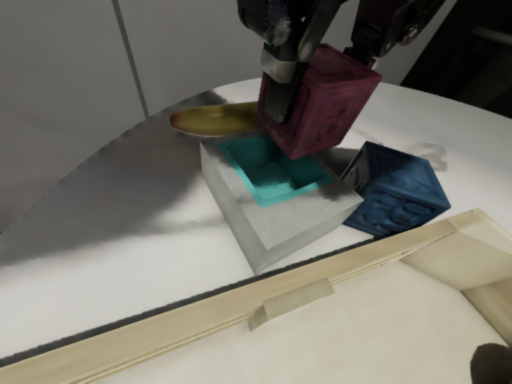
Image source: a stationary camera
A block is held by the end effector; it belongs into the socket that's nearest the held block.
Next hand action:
Tilt the block's back end 4° away from the camera, pivoting on its bottom. Move the block 8 mm left and 33 mm toward the camera. Then guide it straight in.
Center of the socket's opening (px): (275, 161)
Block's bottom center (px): (296, 132)
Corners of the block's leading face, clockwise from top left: (254, 120), (301, 110), (340, 145), (290, 162)
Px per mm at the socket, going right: 1.3
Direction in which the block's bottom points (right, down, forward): [-0.16, 0.59, 0.79]
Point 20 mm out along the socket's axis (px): (282, 139)
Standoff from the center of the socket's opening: 10 mm
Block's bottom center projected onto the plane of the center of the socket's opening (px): (293, 142)
